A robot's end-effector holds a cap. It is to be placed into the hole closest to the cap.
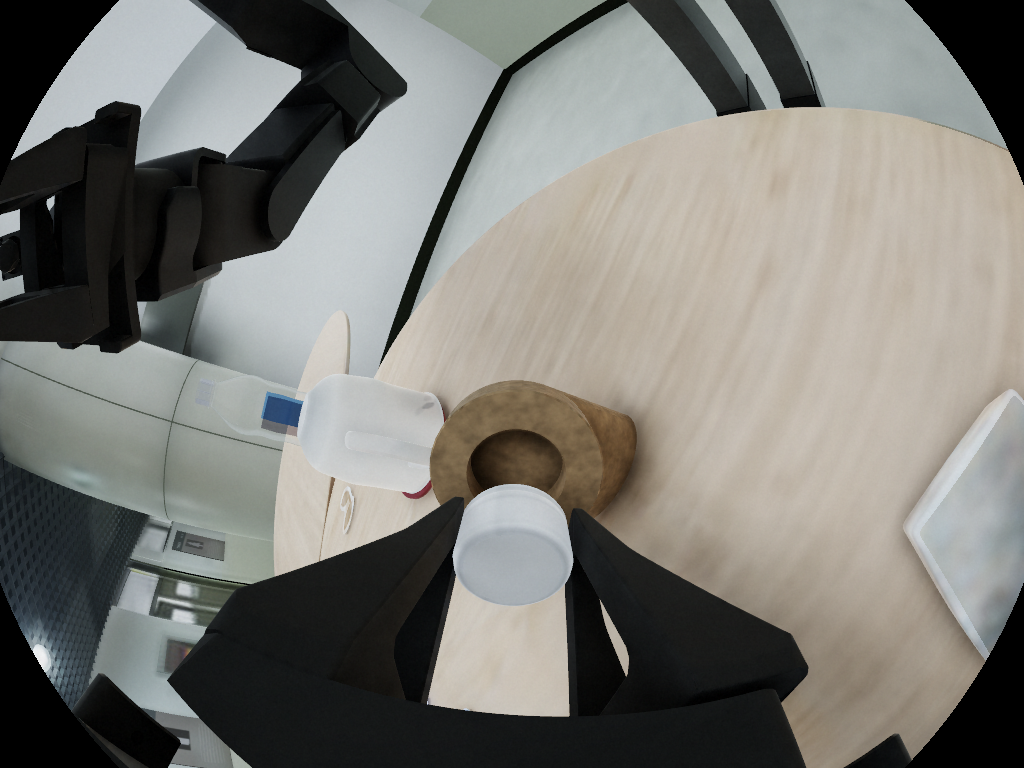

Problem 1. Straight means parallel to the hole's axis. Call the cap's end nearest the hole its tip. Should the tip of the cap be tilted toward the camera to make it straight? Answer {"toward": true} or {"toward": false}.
{"toward": false}
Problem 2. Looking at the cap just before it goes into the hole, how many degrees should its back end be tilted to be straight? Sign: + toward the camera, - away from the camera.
+4°
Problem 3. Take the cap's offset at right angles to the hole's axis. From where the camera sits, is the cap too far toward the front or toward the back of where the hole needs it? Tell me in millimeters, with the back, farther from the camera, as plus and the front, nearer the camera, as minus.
+8.0 mm
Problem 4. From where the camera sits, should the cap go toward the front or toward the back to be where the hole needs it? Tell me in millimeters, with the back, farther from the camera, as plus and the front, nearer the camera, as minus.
-8.0 mm
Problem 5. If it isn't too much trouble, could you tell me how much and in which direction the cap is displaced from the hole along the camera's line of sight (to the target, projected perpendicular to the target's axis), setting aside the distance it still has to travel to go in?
8.0 mm away from the camera
